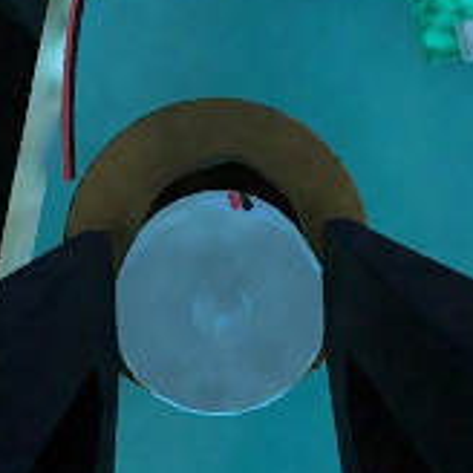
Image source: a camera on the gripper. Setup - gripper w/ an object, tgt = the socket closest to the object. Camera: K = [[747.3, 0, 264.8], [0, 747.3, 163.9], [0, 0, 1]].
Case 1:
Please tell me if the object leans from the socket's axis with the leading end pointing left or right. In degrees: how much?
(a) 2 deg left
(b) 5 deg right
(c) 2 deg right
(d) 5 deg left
d

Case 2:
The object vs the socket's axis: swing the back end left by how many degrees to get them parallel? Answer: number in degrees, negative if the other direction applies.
+5

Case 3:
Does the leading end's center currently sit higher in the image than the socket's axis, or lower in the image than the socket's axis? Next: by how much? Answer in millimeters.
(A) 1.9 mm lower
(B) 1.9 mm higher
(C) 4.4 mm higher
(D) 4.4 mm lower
D

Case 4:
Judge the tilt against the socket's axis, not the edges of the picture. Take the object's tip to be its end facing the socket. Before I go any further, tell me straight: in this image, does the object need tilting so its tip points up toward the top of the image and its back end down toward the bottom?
No
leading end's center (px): (219, 285)
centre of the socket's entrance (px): (215, 249)
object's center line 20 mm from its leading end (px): (223, 337)
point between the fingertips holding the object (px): (219, 274)
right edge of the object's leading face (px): (314, 283)
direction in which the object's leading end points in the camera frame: [-0.08, -0.09, 0.99]
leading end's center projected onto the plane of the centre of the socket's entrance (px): (221, 283)
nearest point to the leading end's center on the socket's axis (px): (214, 250)
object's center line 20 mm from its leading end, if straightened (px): (206, 300)
